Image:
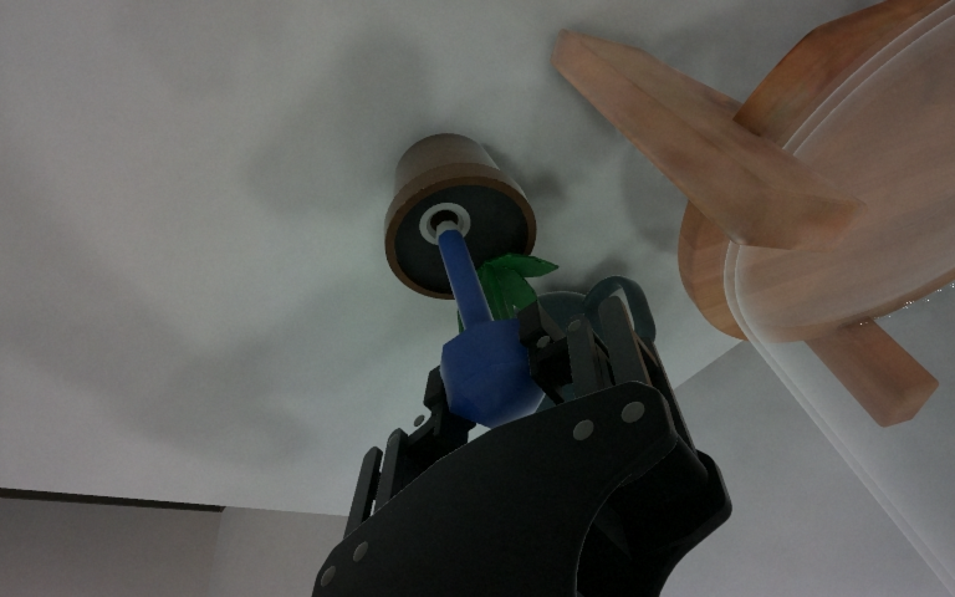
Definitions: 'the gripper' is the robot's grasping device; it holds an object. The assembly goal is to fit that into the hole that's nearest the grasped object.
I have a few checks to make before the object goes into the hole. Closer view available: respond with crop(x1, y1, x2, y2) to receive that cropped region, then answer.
crop(370, 160, 500, 290)
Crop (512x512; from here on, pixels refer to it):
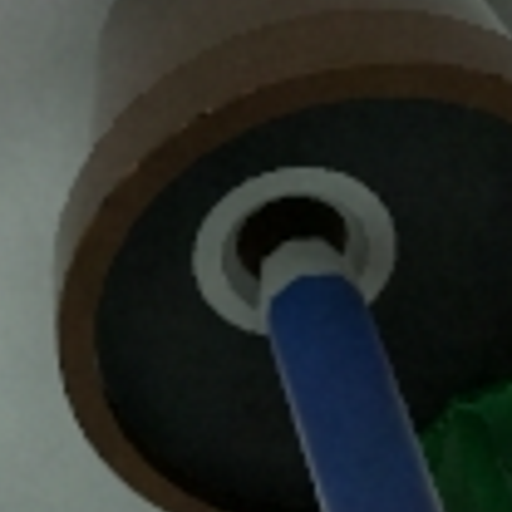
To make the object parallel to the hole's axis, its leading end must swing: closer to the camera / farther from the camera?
Farther
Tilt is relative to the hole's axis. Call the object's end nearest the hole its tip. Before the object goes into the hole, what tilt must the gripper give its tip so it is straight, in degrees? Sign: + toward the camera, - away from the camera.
-4°
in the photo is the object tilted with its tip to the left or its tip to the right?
left
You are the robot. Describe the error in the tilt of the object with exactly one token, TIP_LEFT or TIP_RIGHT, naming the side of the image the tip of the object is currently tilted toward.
TIP_LEFT
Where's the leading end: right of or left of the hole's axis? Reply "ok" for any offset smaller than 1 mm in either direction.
ok
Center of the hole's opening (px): (295, 255)
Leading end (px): (300, 270)
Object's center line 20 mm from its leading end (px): (342, 394)
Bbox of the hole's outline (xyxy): [226, 196, 363, 311]
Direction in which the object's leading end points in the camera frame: [-0.25, -0.72, 0.65]
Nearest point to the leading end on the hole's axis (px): (300, 271)
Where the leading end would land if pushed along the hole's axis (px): (296, 253)
